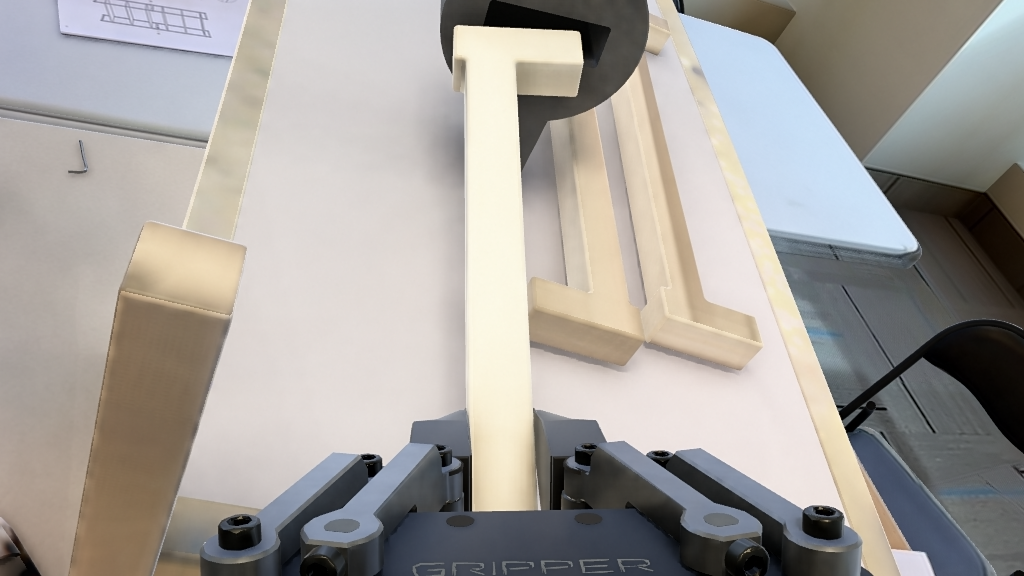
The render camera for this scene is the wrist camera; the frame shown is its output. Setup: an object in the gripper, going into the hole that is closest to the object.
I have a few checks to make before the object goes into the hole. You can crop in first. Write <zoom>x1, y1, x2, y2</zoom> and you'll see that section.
<zoom>360, 0, 900, 540</zoom>
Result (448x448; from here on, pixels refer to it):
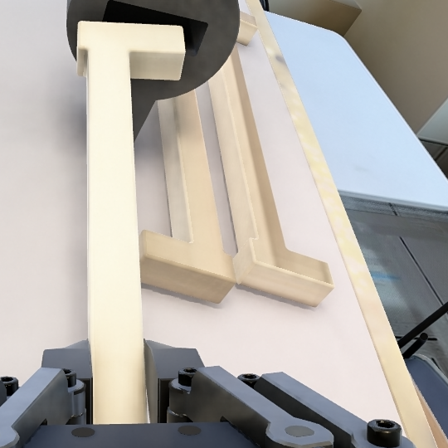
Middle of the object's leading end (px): [129, 37]
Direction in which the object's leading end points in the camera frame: [-0.03, -0.84, 0.54]
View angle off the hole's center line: 30.1 deg
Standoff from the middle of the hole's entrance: 4.9 mm
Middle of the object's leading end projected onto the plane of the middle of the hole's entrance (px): [128, 31]
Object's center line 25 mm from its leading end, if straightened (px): [132, 71]

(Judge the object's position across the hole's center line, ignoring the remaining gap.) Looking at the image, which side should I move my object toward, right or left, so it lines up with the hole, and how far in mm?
Right, 10.4 mm

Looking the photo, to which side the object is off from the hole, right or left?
Left

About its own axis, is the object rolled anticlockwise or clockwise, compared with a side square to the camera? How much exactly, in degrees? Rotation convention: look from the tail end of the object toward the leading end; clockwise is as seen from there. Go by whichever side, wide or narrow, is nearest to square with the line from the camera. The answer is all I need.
7.0 deg clockwise

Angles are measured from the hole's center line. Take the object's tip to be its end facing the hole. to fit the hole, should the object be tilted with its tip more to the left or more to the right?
left

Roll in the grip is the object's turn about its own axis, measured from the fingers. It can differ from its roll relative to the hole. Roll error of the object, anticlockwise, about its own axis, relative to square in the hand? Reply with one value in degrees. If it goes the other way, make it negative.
-2.0

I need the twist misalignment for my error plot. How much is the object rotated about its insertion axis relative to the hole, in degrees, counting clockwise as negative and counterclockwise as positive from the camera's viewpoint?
11.1°

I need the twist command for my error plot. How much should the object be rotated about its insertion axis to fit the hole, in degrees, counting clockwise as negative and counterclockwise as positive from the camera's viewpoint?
-11.1°

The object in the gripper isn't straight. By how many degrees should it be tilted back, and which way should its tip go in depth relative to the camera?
11.2°, tip away from the camera

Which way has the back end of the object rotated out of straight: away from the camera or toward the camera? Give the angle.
Away from the camera, 11.2°
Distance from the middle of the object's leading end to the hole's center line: 10.4 mm
